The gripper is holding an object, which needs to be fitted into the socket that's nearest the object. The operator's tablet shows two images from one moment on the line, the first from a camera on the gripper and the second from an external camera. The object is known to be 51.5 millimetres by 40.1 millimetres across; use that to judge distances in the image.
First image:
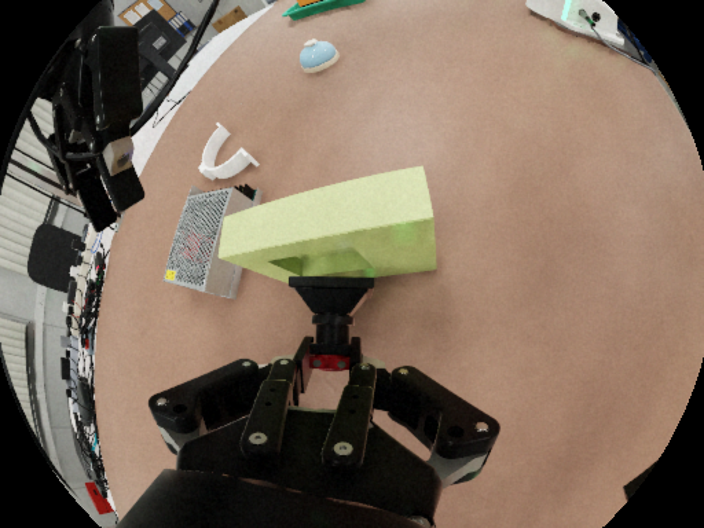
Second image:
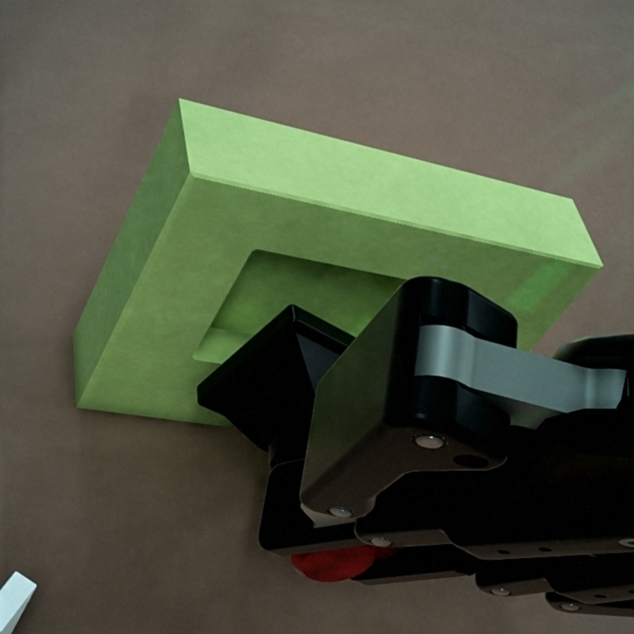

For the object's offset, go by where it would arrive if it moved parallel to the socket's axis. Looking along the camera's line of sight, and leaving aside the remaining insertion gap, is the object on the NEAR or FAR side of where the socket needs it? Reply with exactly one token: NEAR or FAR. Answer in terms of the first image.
FAR
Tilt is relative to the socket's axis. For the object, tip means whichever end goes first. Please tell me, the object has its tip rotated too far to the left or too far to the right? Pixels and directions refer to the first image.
Too far to the right.
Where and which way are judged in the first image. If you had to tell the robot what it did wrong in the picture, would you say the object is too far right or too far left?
I'd say it's too far right.
